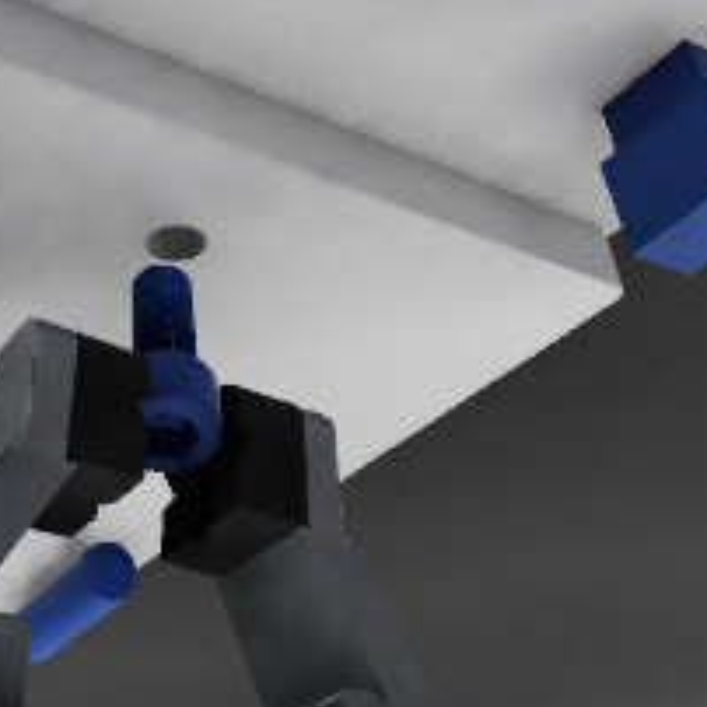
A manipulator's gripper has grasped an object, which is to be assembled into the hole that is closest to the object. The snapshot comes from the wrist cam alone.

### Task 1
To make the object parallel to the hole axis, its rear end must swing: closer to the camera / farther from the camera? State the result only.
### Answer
farther
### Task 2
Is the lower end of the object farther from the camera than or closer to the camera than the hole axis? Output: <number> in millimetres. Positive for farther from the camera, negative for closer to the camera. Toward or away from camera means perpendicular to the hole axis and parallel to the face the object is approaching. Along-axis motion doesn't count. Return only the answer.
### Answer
-5.3
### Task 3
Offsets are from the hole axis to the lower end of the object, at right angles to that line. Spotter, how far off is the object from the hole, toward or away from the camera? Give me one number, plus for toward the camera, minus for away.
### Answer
+5.3 mm
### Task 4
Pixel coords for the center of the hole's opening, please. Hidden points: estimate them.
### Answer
(176, 244)
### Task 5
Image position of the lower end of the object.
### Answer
(161, 285)
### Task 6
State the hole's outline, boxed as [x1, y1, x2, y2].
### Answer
[145, 226, 206, 261]
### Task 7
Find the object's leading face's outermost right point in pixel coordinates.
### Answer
(191, 283)
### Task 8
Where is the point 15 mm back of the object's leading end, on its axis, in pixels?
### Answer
(164, 358)
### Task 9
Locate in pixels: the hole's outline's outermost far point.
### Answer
(176, 261)
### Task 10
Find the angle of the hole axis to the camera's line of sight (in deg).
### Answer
54
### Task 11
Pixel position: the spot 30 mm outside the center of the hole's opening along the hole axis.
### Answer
(185, 429)
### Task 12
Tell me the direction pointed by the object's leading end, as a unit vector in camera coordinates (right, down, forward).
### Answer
[-0.09, -0.53, 0.84]
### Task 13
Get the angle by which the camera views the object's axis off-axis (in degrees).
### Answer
38
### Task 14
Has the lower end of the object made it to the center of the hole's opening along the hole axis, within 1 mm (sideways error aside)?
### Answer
no
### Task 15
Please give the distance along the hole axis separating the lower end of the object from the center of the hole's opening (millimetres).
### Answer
10.7
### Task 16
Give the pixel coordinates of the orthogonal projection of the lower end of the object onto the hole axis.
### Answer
(179, 305)
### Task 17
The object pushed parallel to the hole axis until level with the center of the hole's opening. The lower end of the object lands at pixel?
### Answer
(159, 223)
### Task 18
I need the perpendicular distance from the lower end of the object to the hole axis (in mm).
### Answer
5.8
